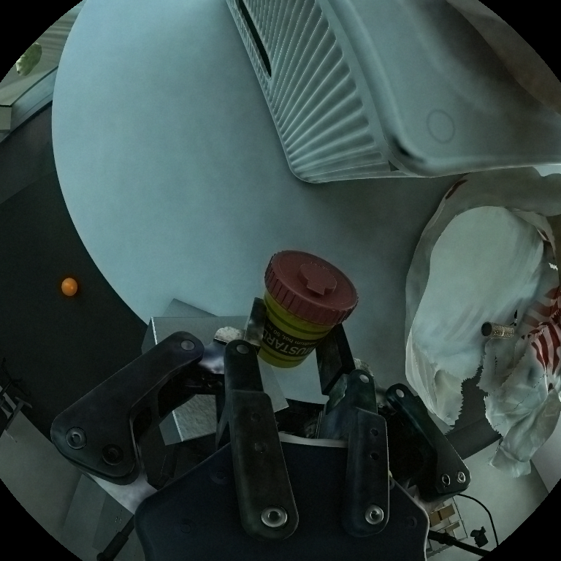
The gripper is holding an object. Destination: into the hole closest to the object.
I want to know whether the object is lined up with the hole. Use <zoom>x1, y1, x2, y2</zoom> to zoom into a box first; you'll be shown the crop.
<zoom>130, 200, 420, 490</zoom>
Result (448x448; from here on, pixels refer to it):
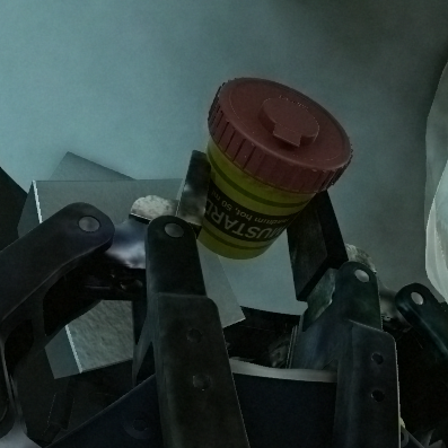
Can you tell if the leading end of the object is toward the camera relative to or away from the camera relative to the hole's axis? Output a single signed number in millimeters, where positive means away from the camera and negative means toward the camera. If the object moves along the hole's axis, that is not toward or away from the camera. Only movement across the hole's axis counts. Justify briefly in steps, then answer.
Leading end at [229, 222], hole at [166, 268]
Gap along the axis ≈ 36.6 mm
Pushed straight in, it lands at [185, 255]
Its miss has a component of 23.2 px away from the camera
Scale that way ≈ 1.71 px/mm
Offset = 23.2 / 1.71 = 13.6 mm
=> 13.6
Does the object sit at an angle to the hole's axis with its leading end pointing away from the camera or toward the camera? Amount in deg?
4 degrees away
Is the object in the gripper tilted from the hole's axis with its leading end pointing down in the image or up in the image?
down
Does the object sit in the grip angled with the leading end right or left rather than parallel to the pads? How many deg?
1 degree left
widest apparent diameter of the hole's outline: 102 px
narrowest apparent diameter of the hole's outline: 82 px
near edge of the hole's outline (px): [129, 294]
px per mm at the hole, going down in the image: 2.2
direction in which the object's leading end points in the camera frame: [-0.35, 0.78, 0.52]
